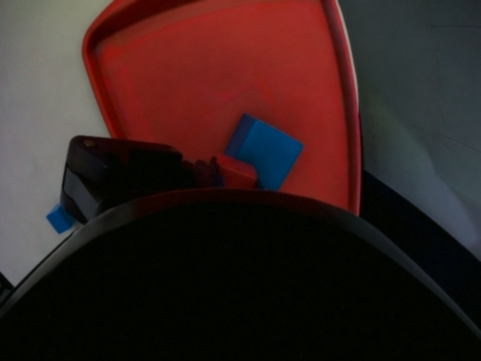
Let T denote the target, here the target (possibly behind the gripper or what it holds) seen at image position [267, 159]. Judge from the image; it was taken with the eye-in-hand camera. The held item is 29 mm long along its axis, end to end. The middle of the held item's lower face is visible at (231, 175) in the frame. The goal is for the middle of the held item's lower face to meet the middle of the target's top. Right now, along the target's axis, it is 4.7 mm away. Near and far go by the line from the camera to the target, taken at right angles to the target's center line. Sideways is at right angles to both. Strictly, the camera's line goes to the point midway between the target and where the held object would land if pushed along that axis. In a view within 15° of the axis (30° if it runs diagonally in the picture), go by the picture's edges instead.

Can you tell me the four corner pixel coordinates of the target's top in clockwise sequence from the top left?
(256, 119), (304, 145), (276, 193), (227, 174)
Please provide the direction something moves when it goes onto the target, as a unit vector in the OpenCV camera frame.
[-0.18, -0.42, 0.89]
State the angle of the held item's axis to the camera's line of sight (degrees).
18 degrees
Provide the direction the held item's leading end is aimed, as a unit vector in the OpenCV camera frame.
[-0.01, -0.33, 0.94]
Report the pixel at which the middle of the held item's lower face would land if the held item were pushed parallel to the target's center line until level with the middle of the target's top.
(230, 173)
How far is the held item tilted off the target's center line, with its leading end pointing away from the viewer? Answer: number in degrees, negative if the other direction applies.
10
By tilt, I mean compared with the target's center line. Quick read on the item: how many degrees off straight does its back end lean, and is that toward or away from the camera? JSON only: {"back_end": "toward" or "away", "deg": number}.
{"back_end": "toward", "deg": 10}
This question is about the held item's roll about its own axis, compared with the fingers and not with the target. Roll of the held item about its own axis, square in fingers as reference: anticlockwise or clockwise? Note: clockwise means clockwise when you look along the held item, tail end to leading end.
Anticlockwise
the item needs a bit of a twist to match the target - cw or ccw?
cw
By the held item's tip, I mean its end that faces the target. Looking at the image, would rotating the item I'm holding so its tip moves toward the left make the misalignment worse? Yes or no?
No
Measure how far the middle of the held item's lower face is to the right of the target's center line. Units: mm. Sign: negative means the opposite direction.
-32
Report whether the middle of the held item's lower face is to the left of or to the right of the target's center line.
Left
